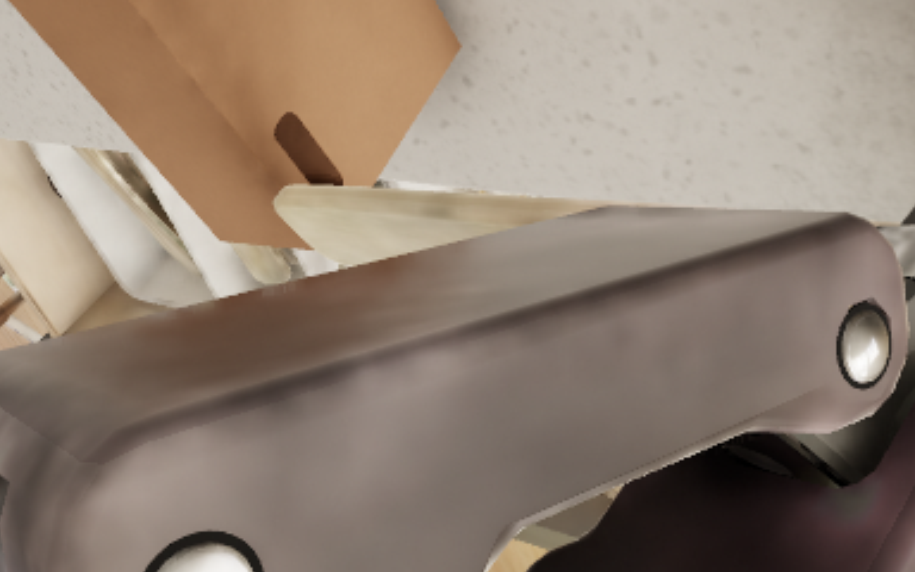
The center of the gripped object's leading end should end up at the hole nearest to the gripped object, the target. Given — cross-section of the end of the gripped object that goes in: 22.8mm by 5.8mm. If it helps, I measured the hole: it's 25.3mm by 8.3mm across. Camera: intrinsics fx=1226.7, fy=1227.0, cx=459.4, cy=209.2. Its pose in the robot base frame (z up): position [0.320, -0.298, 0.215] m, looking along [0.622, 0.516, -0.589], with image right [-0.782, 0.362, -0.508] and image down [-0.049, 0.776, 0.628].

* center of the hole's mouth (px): [310, 158]
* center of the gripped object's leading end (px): [300, 223]
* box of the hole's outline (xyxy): [274, 111, 343, 204]
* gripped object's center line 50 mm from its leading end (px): [428, 236]
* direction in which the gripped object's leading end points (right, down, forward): [-0.58, -0.04, 0.81]
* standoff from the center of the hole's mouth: 6.3 mm
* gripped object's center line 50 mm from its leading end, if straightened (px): [482, 237]
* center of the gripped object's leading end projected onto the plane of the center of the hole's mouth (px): [280, 221]
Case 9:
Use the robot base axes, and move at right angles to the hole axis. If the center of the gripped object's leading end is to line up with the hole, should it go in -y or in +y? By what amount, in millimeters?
-y, 5.8 mm
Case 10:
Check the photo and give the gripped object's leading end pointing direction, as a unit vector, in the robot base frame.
[0.96, 0.18, -0.21]
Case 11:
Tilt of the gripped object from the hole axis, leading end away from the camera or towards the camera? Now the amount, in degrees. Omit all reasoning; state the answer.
away, 16°
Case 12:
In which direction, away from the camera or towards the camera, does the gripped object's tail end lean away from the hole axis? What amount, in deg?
towards, 16°
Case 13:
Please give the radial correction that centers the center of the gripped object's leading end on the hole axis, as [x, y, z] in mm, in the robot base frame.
[0.0, -5.8, -15.5]
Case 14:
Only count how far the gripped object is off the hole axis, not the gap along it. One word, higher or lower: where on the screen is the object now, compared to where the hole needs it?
lower
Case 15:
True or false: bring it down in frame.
False
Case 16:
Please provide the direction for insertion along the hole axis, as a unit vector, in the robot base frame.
[1.00, 0.00, 0.00]
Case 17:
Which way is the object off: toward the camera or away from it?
Toward the camera, 8.0 mm.
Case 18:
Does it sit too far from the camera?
No.
